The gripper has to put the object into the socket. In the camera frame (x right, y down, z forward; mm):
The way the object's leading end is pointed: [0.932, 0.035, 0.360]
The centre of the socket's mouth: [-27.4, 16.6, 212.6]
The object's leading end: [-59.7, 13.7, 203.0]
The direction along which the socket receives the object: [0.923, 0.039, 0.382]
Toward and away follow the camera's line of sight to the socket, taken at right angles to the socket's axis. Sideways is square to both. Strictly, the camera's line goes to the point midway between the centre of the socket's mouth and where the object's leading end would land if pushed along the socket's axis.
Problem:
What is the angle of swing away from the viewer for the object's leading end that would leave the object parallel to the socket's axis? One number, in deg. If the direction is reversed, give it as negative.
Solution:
1

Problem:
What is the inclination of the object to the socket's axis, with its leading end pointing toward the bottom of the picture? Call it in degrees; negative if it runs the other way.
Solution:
0

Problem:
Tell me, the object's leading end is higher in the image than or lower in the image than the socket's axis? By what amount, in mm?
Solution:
higher, 1.8 mm

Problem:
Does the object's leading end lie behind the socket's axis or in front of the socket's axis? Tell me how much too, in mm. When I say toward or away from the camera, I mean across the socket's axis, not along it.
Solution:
behind, 3.4 mm
